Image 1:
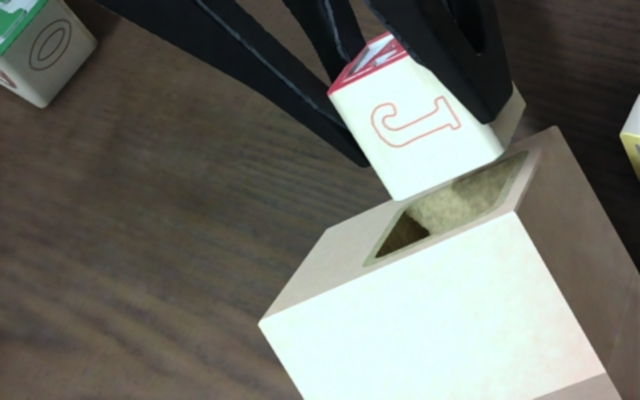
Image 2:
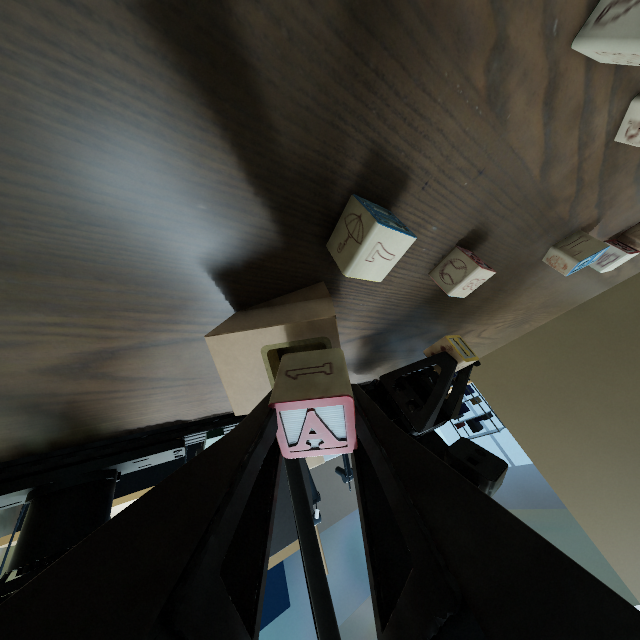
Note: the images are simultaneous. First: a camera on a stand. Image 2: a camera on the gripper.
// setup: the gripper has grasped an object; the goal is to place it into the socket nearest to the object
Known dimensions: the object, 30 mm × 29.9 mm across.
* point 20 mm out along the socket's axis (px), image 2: (297,396)
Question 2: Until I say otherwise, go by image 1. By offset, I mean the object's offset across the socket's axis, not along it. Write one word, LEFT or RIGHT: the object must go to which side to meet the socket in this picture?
LEFT
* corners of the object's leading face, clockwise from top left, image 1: (423,148), (529,101), (504,157), (392,206)
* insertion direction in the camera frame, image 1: [0.50, 0.84, 0.20]
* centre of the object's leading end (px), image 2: (315,375)
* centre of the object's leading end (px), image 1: (461,152)
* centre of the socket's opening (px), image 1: (447,207)
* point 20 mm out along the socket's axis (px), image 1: (404,135)
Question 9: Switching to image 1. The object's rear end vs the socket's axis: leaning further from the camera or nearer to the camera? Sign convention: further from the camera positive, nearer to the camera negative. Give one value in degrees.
-4
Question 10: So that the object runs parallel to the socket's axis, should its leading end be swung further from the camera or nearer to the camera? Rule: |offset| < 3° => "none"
nearer
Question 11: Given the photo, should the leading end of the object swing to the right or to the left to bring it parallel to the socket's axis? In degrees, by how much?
2° left
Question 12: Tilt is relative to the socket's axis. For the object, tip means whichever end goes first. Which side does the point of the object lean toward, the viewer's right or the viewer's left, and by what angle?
The viewer's right, 2°
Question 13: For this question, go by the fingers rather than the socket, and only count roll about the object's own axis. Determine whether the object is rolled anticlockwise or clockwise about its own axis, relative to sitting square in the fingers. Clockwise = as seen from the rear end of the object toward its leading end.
anticlockwise
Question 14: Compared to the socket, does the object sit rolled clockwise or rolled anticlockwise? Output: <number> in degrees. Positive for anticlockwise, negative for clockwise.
-2
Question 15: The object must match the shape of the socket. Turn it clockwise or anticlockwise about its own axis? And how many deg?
2° anticlockwise
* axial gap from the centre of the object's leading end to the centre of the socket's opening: 9.8 mm
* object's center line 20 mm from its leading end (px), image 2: (315,407)
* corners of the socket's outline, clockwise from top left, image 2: (265,350), (325,341), (334,391), (279,399)
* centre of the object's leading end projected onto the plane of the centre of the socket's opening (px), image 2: (316,365)
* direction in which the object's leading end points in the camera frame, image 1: [0.52, 0.81, 0.27]
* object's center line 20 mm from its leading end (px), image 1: (417,81)
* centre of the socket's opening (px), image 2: (301,371)
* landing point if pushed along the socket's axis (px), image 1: (481,188)
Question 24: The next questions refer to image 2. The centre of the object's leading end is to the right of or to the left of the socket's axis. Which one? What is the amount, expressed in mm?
7.8 mm right
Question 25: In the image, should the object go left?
Yes
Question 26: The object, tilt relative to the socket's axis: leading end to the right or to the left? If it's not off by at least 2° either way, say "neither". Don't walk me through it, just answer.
neither
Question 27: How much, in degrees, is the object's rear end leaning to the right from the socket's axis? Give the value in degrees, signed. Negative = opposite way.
+1
